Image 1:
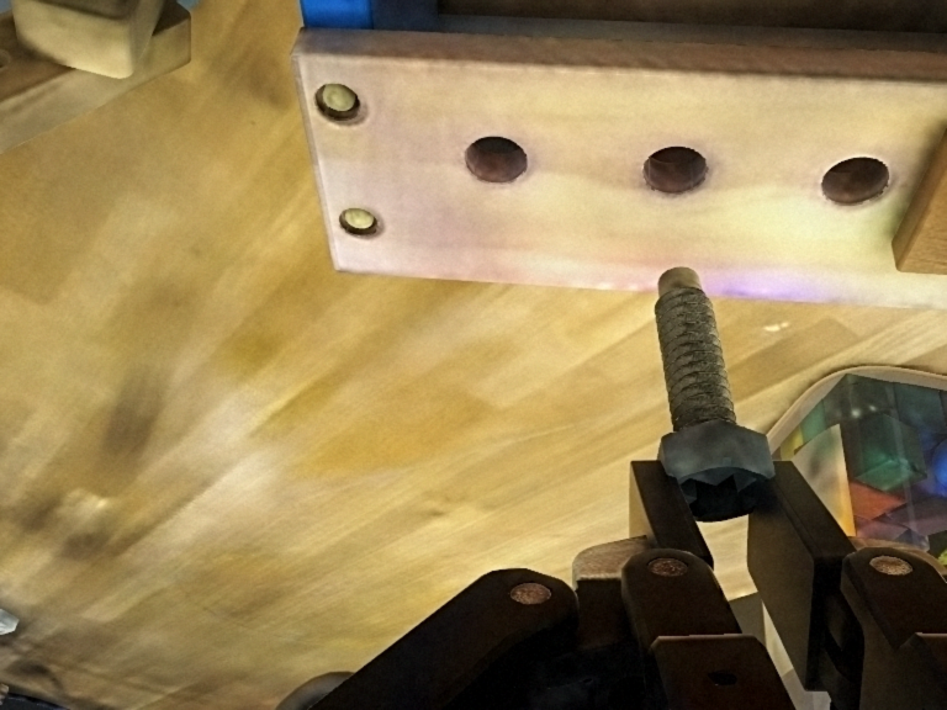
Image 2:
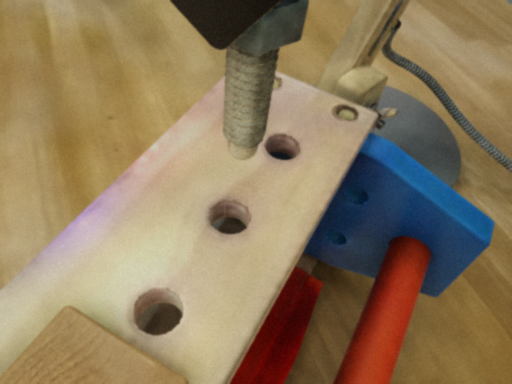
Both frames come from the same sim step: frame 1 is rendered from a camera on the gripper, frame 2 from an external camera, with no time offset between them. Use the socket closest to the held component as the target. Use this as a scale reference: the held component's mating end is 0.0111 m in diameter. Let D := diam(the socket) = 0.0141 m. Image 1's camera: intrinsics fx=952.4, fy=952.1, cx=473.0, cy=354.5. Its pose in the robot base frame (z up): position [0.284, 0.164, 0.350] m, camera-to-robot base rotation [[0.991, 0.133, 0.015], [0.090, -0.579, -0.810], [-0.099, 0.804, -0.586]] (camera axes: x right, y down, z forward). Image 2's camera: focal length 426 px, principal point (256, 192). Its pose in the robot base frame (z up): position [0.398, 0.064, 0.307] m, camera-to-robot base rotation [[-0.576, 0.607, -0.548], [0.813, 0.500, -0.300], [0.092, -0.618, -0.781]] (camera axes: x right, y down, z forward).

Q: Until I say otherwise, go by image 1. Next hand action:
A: Tilt the held component's tail end 6° to the left, pivoting on its leading end. Move the held component 2.1 mm away from the viewer. Then push it straight in.
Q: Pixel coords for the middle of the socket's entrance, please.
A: (674, 171)
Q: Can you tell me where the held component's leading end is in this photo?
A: (677, 279)
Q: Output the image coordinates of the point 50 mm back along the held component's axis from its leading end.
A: (715, 491)
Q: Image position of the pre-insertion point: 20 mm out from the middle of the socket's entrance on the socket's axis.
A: (676, 235)
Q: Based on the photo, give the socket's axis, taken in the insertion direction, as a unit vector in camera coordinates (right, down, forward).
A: [0.10, -0.80, 0.59]
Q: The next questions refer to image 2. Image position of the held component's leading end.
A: (242, 149)
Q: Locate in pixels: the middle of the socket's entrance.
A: (230, 216)
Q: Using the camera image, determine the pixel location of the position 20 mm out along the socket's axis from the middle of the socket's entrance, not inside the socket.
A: (232, 179)
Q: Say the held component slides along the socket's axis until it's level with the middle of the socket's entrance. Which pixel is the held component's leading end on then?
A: (235, 218)
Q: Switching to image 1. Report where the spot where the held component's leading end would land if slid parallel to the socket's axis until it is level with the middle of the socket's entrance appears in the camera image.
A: (673, 164)
